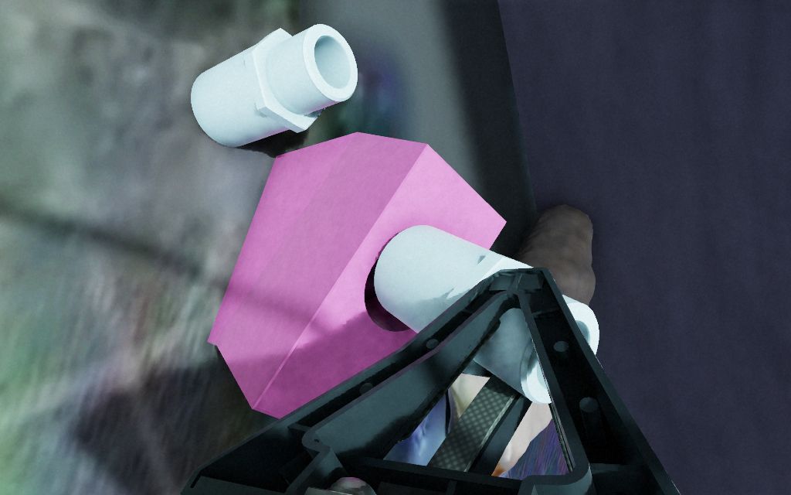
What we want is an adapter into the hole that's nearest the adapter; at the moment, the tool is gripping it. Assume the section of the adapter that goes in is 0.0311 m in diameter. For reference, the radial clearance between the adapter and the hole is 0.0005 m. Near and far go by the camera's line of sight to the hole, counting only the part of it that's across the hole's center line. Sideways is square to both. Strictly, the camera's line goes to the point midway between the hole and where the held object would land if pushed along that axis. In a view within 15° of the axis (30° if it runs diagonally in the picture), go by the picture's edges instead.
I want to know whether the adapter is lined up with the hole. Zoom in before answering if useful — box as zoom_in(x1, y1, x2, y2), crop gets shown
zoom_in(310, 100, 600, 390)
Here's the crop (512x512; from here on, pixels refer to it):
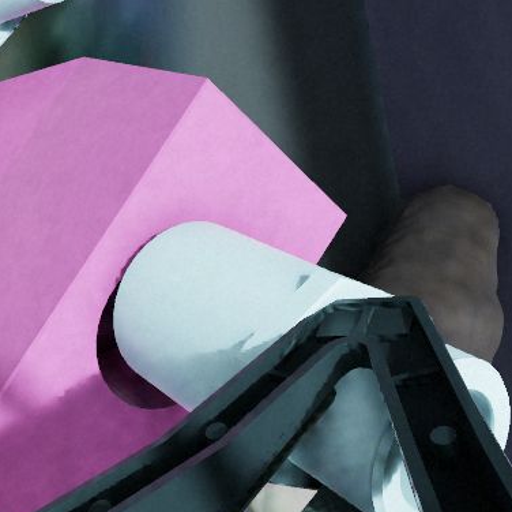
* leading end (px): (185, 303)
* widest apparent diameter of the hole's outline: 172 px
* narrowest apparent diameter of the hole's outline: 133 px
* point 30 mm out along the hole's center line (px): (273, 390)
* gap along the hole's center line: 2.4 mm
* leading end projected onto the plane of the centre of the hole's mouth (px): (178, 299)
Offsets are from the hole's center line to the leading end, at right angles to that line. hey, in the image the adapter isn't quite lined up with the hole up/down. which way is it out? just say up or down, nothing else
up
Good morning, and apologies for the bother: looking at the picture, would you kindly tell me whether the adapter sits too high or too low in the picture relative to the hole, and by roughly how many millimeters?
Too high, by 5.5 mm
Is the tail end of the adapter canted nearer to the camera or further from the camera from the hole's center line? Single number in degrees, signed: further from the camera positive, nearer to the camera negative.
0
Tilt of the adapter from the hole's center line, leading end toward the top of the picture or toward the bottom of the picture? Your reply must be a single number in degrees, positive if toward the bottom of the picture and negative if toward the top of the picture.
-1
